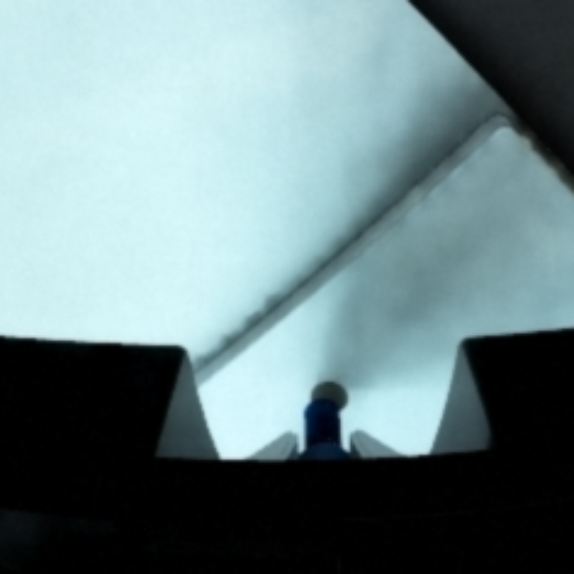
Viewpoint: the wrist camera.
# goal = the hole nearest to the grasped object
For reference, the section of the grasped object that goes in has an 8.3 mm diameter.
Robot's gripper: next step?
Swing the grasped object's tail end 8° to the left and 3° nearer to the camera, pivoting on its leading end. Shift the grasped object 0.11 cm to the right and 0.19 cm nearer to the camera. Then push it straight in.
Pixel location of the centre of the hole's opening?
(329, 397)
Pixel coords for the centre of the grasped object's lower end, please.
(321, 410)
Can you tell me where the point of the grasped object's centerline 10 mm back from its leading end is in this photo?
(322, 436)
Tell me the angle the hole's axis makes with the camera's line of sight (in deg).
32
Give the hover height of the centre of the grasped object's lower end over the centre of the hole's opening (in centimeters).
0.35
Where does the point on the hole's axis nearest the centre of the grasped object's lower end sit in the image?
(327, 405)
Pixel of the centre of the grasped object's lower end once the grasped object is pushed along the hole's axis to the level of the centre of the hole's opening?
(323, 403)
